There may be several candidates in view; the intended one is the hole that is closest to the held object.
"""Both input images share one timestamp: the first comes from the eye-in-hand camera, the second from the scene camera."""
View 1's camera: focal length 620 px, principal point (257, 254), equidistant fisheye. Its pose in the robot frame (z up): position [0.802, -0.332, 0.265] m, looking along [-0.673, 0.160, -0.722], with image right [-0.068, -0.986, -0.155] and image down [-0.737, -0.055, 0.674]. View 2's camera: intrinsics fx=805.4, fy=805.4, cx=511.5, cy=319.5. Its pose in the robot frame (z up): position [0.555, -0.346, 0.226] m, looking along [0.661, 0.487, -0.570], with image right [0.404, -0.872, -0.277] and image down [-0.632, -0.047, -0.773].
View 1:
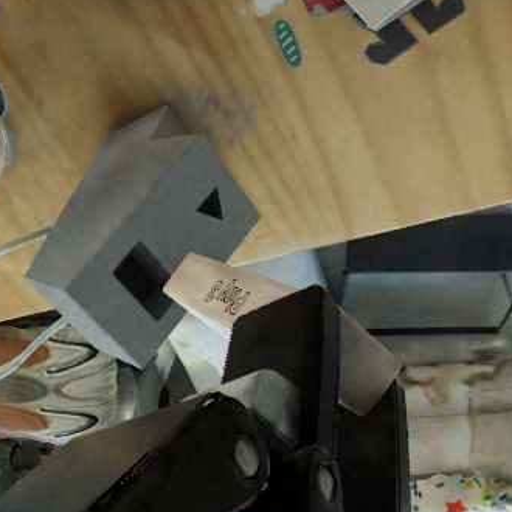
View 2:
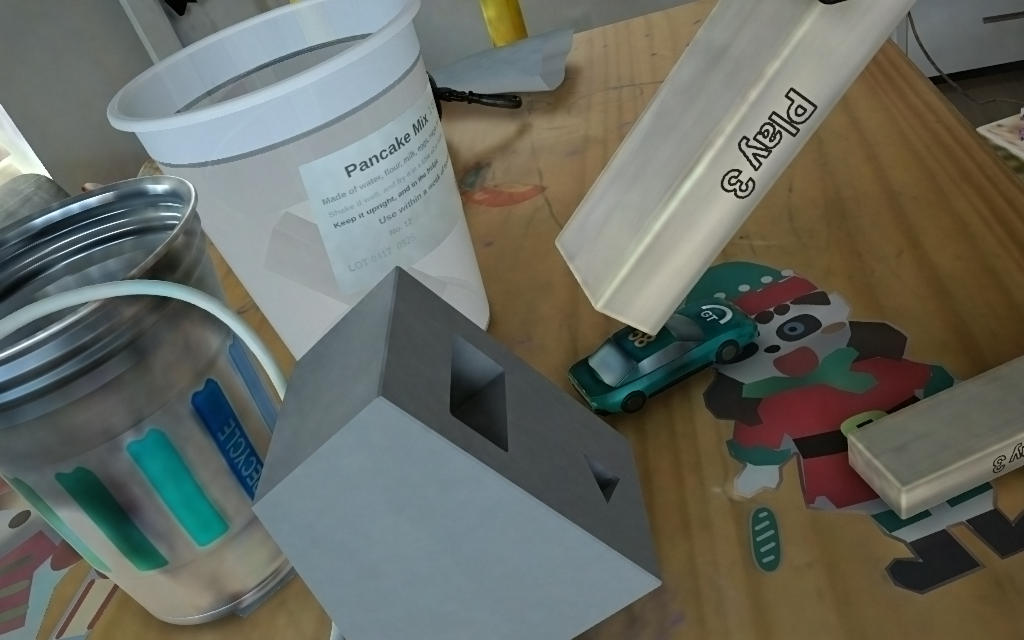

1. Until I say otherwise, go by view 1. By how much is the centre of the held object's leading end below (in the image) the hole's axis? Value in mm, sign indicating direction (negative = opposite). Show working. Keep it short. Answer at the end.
Leading end at (205, 294), hole at (148, 281)
Gap along the axis ≈ 33.8 mm
Pushed straight in, it lands at (148, 281)
Its miss has a component of 0.1 px down in the image
Scale that way ≈ 2.85 px/mm
Offset = 0.1 / 2.85 = 0.0 mm
So: 0.0
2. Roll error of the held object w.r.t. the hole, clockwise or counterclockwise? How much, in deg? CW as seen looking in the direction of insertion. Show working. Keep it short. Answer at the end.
Across its leading end, its midline runs from (191, 313) to (219, 275)
Matched to the hole, that would run from (189, 311) to (221, 277)
So it's rolled about 8° counterclockwise
So: Counterclockwise, 8°
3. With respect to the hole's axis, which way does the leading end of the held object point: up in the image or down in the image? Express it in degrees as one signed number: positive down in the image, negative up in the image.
-6
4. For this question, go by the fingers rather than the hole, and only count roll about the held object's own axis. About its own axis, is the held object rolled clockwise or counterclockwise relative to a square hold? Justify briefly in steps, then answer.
Across its leading end, its midline runs from (191, 313) to (219, 275)
Square in the fingers, that would run from (189, 311) to (221, 276)
So it's rolled about 7° counterclockwise
So: Counterclockwise
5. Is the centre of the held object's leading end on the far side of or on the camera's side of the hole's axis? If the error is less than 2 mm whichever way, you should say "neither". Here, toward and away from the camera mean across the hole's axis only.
neither
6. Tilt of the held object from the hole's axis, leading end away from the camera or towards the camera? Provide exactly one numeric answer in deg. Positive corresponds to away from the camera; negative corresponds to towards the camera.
13
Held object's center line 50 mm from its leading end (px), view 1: (287, 333)
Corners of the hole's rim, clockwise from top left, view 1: (139, 239), (183, 290), (157, 322), (111, 272)
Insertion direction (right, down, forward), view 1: [-0.66, -0.08, 0.75]
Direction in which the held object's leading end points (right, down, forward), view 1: [-0.46, -0.13, 0.88]
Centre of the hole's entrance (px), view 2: (479, 389)
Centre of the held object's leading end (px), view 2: (601, 288)
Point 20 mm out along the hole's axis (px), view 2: (549, 332)
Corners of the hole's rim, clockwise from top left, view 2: (452, 330), (504, 369), (508, 454), (449, 413)
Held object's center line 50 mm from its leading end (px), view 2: (772, 54)
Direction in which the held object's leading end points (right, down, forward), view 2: [-0.53, 0.77, 0.36]
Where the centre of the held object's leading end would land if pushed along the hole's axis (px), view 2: (478, 388)
